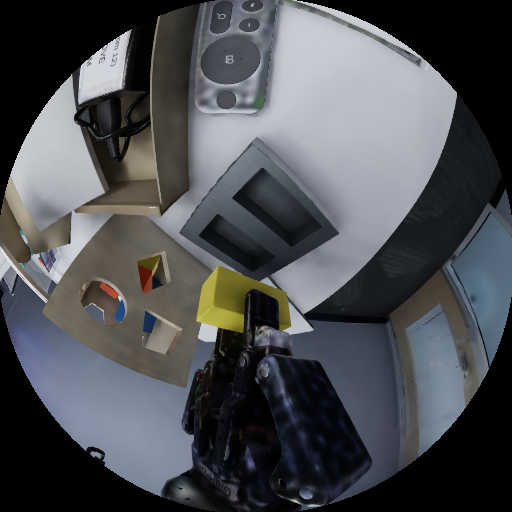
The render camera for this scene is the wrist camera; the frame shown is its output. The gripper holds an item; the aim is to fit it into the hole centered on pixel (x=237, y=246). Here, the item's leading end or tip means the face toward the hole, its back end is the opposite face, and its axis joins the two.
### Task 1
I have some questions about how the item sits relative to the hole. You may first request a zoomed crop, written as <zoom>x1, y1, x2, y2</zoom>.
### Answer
<zoom>180, 160, 360, 340</zoom>
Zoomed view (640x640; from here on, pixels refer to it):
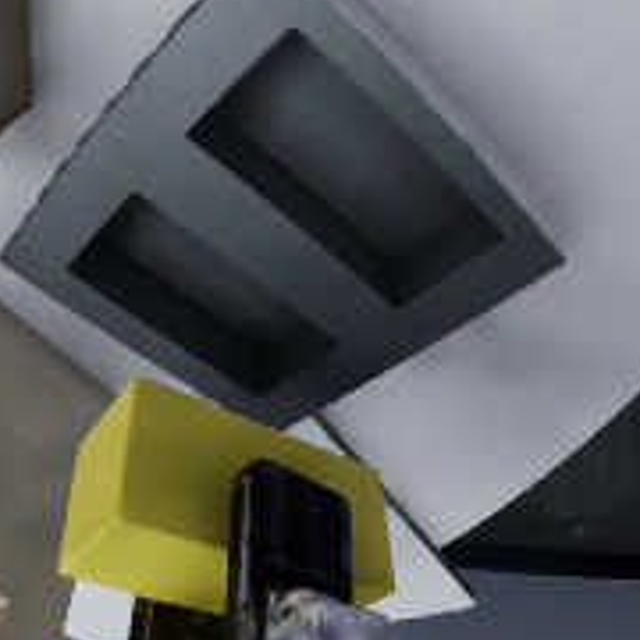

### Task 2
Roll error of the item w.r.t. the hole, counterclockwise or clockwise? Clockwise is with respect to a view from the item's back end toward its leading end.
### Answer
Counterclockwise

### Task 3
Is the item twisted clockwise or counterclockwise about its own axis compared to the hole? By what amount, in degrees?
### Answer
Counterclockwise, 7 degrees

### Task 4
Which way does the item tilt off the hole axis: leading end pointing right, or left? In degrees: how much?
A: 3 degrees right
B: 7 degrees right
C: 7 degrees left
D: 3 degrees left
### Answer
C

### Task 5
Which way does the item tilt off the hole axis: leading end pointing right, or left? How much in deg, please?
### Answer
Left, 7 degrees

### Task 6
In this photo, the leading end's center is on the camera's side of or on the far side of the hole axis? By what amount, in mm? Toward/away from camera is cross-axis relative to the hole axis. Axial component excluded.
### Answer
Far side, 11.0 mm

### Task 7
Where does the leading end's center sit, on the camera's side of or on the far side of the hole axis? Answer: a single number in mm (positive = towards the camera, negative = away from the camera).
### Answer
-11.0

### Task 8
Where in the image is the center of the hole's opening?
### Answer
(203, 307)

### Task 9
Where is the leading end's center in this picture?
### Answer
(232, 459)

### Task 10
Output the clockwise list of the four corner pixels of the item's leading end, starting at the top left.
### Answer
(136, 371), (381, 468), (302, 520), (78, 445)

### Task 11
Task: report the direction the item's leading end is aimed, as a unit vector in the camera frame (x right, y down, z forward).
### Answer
[-0.02, -0.72, 0.69]

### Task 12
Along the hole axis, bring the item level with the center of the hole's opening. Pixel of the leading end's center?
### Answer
(250, 351)
